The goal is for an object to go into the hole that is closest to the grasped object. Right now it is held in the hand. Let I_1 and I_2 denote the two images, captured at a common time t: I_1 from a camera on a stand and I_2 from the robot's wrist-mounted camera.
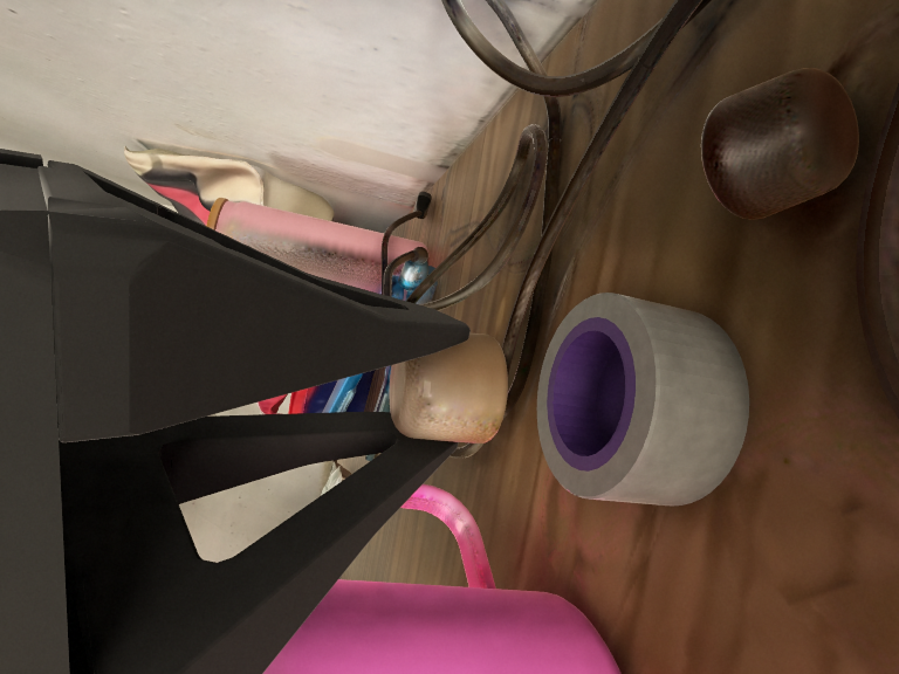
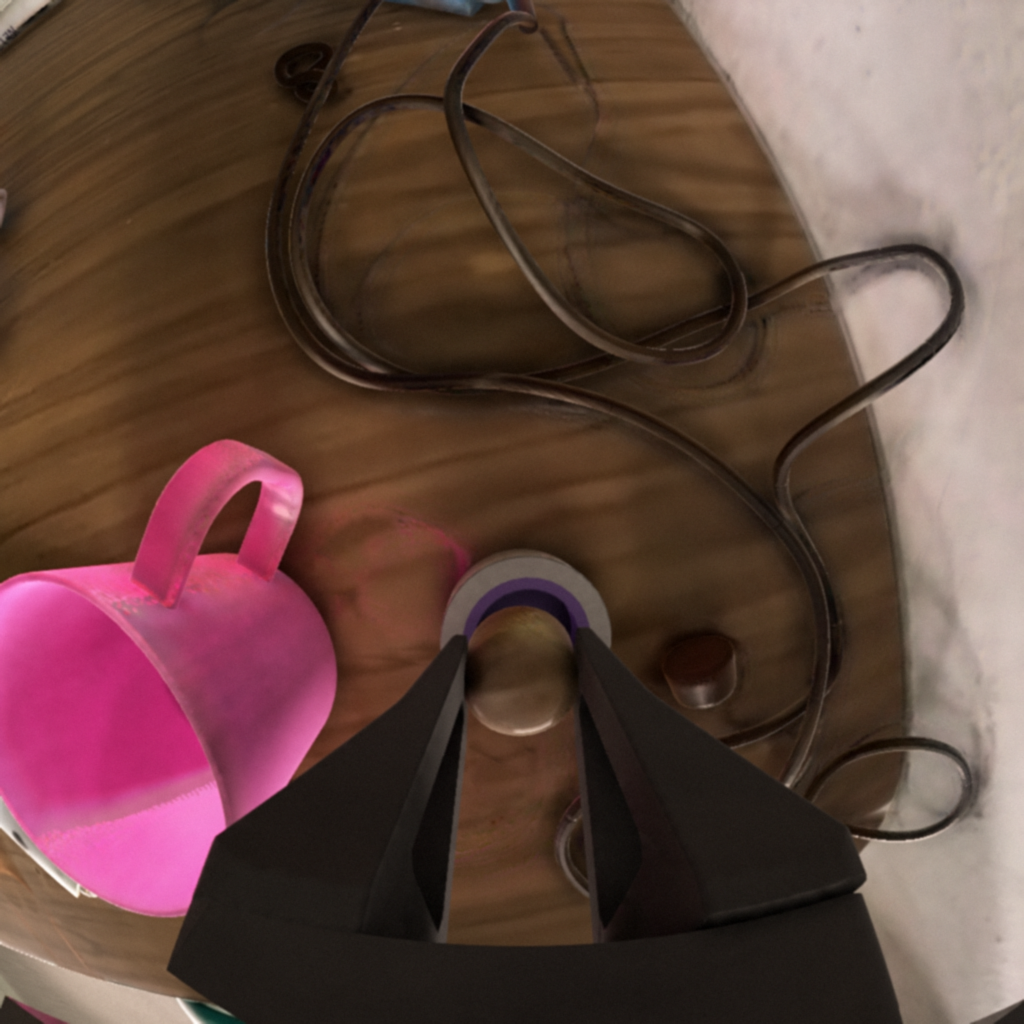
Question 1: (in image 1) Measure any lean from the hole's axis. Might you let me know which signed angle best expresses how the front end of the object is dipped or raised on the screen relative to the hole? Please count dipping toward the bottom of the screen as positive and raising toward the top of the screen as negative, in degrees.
-4°
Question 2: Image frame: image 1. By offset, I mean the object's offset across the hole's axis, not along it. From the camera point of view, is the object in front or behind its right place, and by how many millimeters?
Behind, 4.0 mm
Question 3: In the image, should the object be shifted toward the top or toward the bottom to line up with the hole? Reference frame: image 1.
Toward the top
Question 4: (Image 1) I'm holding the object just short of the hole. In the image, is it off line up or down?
down
